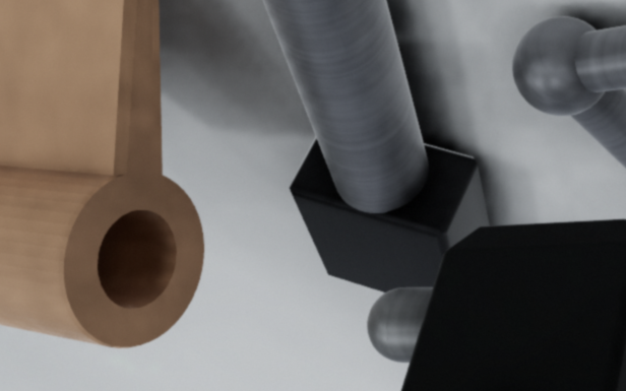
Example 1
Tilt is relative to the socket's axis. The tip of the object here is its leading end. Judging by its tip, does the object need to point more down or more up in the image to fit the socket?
up
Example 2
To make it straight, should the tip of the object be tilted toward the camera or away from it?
The tip should be tilted 4° away from the camera.
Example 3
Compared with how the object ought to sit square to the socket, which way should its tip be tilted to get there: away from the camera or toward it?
Away from the camera
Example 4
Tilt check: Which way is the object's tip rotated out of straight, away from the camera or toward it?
The tip is rotated 4° toward the camera.
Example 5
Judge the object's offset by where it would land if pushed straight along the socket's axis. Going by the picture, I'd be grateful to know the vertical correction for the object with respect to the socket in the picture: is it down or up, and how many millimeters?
Up, 3 mm
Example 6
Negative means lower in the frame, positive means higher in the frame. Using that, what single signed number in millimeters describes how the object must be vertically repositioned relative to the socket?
+3 mm
